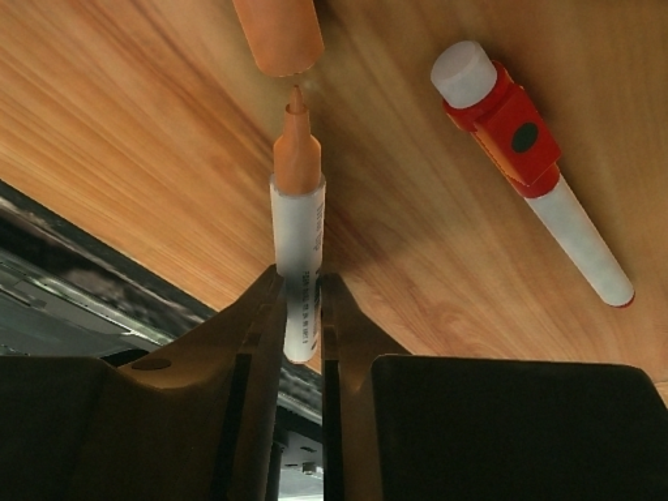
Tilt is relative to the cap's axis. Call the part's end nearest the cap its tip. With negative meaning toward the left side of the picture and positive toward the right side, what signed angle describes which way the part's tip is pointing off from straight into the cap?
+15°
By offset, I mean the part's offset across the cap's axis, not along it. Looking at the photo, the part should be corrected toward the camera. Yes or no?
No
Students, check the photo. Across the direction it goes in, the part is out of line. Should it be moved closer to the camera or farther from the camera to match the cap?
Farther
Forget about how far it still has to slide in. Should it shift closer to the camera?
No
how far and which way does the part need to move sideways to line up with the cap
0.6 mm right
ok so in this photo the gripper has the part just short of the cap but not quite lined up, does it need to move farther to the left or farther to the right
farther to the right
